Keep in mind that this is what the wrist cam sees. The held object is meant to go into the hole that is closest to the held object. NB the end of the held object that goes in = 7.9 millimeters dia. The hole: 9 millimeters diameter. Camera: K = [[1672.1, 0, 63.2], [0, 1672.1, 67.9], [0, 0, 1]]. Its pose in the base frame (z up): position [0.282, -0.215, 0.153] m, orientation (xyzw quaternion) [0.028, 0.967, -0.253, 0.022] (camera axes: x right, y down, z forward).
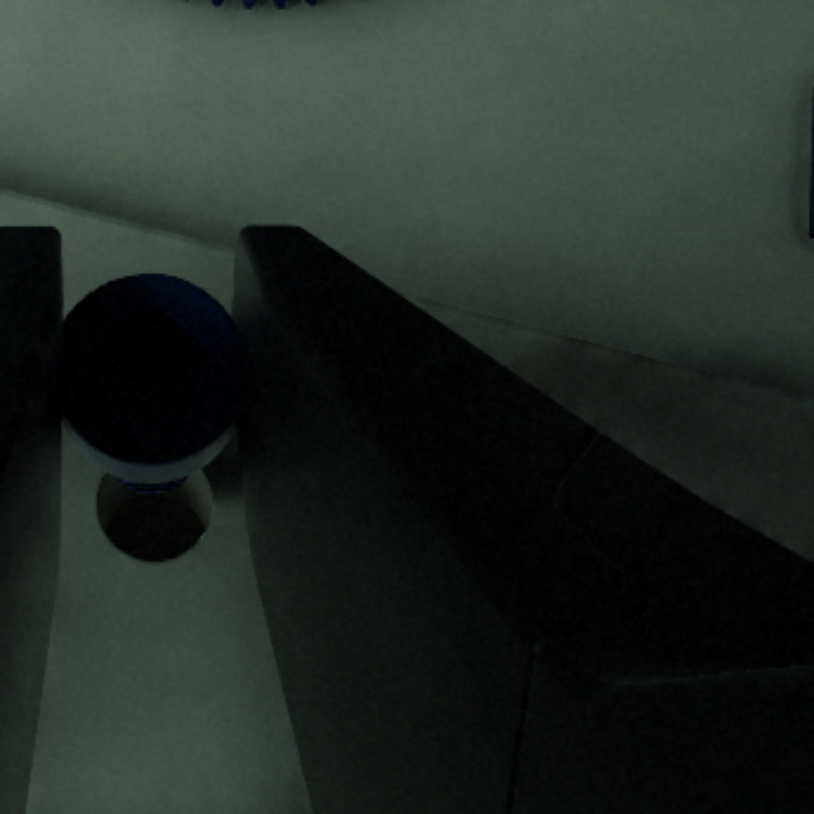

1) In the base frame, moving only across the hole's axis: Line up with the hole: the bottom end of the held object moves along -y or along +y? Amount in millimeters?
3.7 mm +y
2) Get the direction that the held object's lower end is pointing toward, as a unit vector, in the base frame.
[0.00, -0.12, -0.99]
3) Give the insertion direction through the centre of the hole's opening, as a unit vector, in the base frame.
[0.00, 0.00, -1.00]
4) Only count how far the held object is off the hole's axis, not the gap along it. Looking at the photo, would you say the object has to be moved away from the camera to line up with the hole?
No
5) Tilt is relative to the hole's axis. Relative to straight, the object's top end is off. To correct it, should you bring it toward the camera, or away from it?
away
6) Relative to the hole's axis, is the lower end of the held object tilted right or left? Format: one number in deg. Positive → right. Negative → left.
-0.1
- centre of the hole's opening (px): (154, 502)
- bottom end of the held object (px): (150, 441)
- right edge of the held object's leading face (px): (202, 440)
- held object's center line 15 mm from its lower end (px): (149, 405)
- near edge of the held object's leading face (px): (152, 494)
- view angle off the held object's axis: 9.7°
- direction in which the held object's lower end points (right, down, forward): [0.05, 0.38, 0.92]
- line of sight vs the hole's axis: 14.7°
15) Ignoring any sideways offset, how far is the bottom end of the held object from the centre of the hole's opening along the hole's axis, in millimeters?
Can't tell exactly from nearly end-on: roughly 0 to 11 mm. A look from the side would help.
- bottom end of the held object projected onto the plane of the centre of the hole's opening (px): (151, 456)
